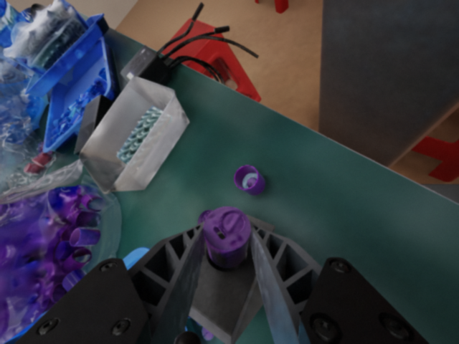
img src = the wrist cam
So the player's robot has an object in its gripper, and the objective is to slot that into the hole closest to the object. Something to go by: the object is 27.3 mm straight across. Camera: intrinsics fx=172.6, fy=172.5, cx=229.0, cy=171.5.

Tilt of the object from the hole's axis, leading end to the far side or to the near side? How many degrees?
far side, 11 degrees
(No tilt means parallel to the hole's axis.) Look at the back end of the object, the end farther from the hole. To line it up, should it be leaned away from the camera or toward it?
Away
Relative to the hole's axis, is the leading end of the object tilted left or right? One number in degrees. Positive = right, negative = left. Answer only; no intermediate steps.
0
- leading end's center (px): (227,246)
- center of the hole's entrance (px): (226,250)
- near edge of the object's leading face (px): (227,268)
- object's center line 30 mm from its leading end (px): (227,226)
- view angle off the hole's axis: 31 degrees
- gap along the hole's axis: 4.0 mm
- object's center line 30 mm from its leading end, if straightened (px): (227,218)
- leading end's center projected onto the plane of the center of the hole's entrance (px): (227,249)
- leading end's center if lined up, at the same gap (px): (226,247)
